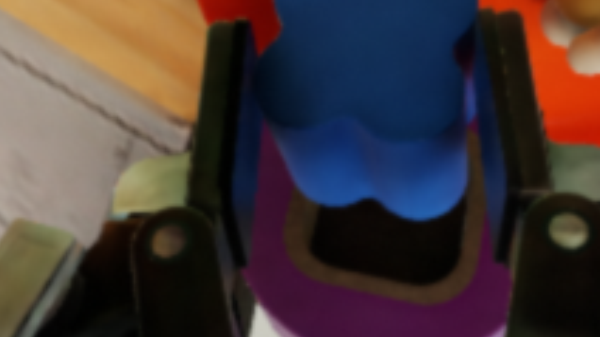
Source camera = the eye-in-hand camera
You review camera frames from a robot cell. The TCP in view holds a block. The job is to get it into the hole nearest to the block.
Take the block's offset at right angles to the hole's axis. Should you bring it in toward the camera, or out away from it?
In toward the camera

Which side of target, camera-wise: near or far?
Far.

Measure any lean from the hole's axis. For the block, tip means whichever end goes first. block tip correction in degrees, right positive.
-4

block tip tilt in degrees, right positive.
4

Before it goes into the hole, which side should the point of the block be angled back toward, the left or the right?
It should be angled back toward the left.

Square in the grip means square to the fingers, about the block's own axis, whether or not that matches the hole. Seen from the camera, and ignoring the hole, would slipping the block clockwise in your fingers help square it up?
No

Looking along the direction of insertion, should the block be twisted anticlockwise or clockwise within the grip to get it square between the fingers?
anticlockwise

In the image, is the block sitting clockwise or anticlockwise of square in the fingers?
clockwise
